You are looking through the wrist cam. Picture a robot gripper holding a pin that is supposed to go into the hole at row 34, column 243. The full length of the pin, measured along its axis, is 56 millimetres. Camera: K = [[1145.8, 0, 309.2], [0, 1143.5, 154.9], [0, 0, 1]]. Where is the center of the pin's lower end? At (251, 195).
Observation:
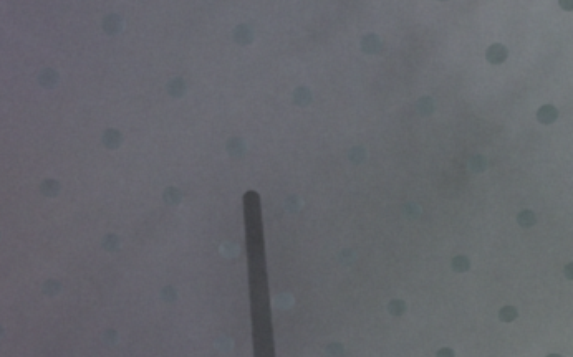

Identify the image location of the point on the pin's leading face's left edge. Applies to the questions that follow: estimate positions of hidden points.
(242, 195)
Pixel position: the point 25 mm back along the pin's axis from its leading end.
(264, 351)
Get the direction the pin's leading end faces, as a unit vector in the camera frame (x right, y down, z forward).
[-0.09, -0.45, 0.89]
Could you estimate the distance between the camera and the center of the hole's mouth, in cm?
12.6 cm
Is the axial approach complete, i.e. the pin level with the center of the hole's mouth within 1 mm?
no
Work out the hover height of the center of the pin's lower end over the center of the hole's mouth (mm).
20.6 mm
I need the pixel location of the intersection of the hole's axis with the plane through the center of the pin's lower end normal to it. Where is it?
(242, 113)
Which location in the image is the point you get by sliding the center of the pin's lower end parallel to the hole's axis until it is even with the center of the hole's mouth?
(250, 106)
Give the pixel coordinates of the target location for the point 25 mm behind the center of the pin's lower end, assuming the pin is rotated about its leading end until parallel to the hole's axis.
(251, 352)
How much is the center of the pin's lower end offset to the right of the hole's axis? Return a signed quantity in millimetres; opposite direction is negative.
0.8
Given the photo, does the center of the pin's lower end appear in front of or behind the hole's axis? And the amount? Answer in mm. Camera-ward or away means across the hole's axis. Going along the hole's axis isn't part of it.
behind, 8.6 mm
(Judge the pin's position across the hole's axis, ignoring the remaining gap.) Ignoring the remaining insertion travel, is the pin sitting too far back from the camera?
Yes.
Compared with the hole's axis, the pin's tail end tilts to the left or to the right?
right
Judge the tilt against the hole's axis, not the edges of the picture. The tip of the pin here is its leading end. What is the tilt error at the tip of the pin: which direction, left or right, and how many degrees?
Left, 2°
